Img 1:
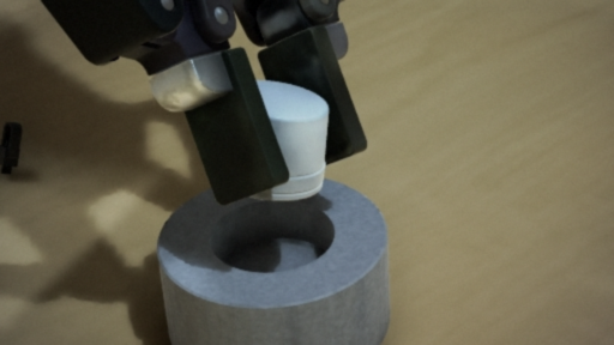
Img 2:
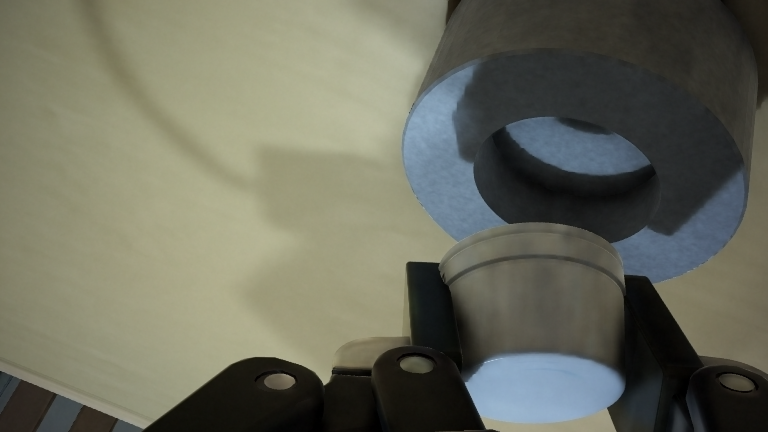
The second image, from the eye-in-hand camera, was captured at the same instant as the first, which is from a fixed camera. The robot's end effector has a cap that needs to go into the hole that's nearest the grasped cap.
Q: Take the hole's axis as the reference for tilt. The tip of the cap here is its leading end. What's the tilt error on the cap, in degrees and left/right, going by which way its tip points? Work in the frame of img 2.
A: 15° left
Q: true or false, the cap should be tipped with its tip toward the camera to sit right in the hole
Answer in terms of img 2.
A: false
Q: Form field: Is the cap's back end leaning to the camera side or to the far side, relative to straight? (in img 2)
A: The back end leans 5° to the far side.
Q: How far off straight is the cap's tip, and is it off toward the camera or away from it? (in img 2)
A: 5°, toward the camera
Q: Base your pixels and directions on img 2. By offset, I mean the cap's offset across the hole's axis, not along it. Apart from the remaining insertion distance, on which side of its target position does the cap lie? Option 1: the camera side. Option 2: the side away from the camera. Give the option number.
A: 2
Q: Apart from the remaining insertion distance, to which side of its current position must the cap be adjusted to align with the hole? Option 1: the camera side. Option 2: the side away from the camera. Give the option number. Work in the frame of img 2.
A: 1
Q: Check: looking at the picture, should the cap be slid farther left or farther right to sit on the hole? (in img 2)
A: Farther right
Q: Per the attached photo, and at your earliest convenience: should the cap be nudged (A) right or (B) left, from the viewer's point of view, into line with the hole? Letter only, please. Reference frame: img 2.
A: A
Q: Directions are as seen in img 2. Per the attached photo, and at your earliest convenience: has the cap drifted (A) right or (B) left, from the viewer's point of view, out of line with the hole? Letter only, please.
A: B
